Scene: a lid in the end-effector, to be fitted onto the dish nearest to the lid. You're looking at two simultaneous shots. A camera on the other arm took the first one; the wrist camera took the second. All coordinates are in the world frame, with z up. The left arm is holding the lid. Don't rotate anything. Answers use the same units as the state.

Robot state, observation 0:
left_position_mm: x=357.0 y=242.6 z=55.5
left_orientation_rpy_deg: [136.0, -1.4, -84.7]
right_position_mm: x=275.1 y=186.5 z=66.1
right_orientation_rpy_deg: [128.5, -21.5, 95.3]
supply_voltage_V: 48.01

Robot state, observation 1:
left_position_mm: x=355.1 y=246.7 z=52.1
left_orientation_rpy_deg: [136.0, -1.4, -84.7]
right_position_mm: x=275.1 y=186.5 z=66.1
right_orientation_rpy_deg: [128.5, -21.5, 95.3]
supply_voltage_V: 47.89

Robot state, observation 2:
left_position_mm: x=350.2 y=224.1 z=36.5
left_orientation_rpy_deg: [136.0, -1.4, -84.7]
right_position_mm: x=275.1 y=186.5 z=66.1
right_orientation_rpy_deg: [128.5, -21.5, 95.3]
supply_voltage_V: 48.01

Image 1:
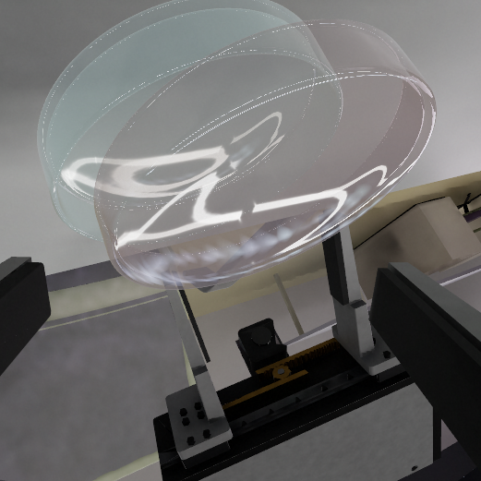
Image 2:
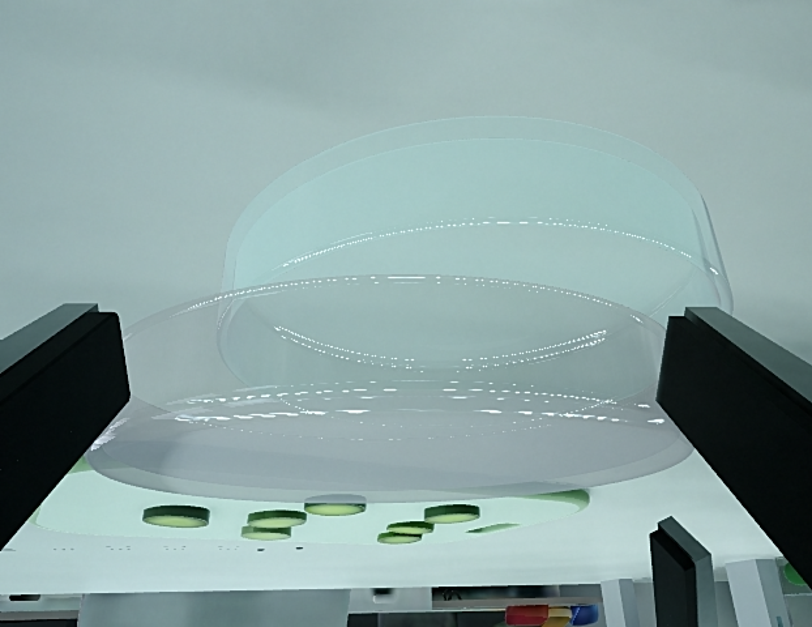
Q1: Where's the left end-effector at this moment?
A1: x=350.2 y=224.1 z=36.5
